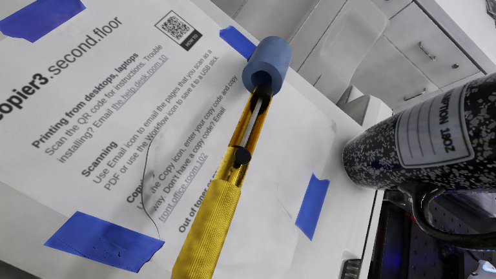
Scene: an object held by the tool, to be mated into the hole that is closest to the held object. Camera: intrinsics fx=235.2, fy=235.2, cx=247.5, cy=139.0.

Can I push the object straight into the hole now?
Not yet. Swing the object's rear end 6° nearer to the camera, pivoting on its leading end. Shift the object 5.4 mm to the left and 4.3 mm nearer to the camera. Then slide it straight in.
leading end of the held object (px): (264, 90)
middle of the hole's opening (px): (261, 80)
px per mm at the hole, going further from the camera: 1.0
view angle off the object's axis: 42°
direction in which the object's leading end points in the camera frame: [0.29, -0.76, 0.58]
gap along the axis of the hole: 4.9 mm
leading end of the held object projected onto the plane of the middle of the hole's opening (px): (265, 87)
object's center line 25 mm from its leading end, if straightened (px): (256, 107)
